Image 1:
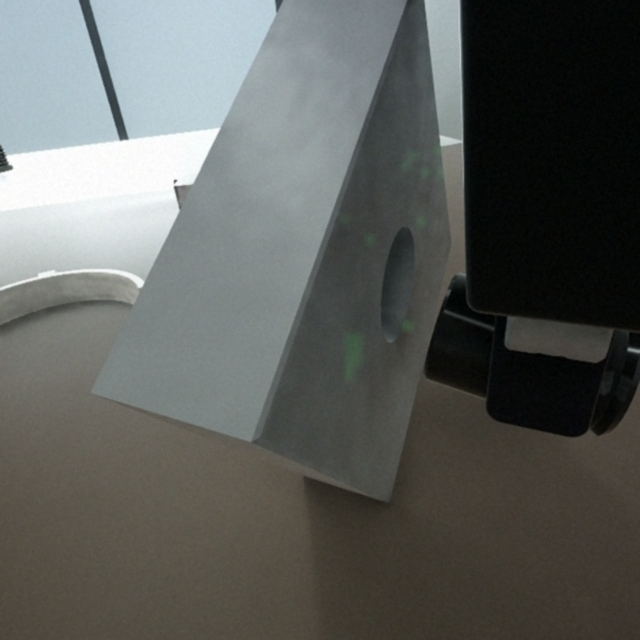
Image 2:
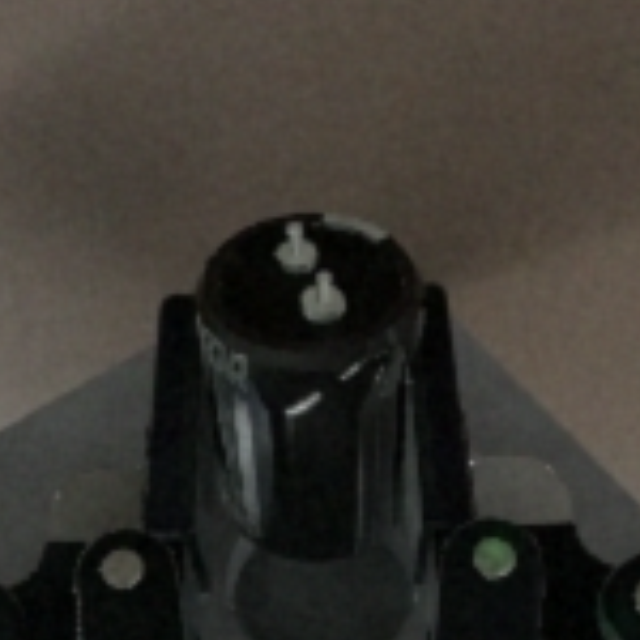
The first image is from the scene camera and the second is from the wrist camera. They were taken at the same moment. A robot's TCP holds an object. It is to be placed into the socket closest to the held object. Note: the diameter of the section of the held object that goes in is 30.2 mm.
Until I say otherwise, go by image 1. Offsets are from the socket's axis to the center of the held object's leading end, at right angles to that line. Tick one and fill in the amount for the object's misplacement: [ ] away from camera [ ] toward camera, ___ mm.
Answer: Away from camera, 5.8 mm
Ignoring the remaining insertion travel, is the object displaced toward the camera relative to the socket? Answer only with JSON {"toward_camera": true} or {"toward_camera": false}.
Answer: {"toward_camera": false}
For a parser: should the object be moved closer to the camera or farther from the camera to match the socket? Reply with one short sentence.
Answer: It should be moved closer to the camera.
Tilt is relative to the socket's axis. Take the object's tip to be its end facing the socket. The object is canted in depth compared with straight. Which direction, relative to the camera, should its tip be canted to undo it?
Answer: Away from the camera
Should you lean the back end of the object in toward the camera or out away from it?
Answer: toward
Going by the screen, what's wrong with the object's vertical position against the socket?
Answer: It's low
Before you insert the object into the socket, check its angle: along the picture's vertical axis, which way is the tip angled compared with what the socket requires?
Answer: Up
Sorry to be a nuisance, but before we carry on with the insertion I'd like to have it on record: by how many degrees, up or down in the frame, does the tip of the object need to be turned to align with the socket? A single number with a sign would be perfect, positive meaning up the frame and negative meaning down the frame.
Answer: -8°
